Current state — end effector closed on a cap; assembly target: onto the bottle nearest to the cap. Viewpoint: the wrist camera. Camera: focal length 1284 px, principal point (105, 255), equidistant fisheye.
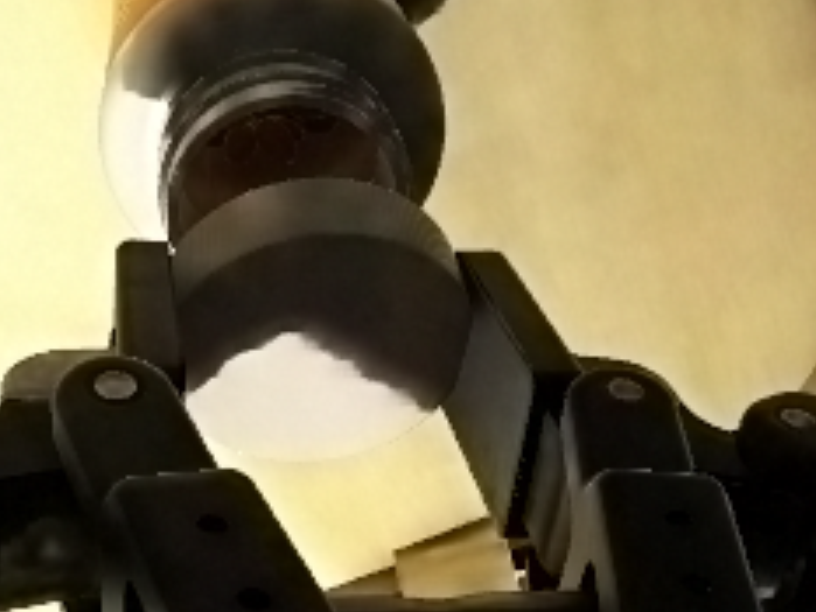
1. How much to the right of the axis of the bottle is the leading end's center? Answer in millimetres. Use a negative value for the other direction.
+0.2
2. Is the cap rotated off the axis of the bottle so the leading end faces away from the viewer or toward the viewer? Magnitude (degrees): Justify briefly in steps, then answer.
If it were straight, the cap would be seen about 31° from end-on
It's seen about 42° from end-on
Its back end leans 42 - 31 = 11° away from the viewer, so its leading end points toward the viewer
Final answer: toward, 11 degrees
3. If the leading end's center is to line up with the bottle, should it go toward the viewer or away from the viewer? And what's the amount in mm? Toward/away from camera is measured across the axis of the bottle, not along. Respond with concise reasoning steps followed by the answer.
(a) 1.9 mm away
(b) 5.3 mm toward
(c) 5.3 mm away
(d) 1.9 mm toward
Leading end at (308, 301), bottle at (288, 209)
Gap along the axis ≈ 17.3 mm
Pushed straight on, it lands at (296, 241)
Its miss has a component of 32.7 px away from the viewer
Scale that way ≈ 6.2 px/mm
Offset = 32.7 / 6.2 = 5.3 mm
Final answer: b
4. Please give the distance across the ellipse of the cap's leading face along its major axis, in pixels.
304 px
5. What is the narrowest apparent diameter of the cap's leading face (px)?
228 px
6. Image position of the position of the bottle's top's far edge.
(309, 313)
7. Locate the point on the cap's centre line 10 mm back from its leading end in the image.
(318, 353)
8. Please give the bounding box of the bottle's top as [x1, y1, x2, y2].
[167, 95, 407, 314]
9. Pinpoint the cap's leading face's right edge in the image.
(458, 272)
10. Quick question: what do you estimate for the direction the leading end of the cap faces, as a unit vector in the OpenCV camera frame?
[0.00, -0.63, 0.78]
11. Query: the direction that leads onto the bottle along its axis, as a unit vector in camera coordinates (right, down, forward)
[0.04, -0.47, 0.88]
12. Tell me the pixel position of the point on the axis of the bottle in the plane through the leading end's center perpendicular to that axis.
(300, 267)
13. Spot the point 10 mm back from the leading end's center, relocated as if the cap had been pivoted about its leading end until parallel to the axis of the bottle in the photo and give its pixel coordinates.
(316, 340)
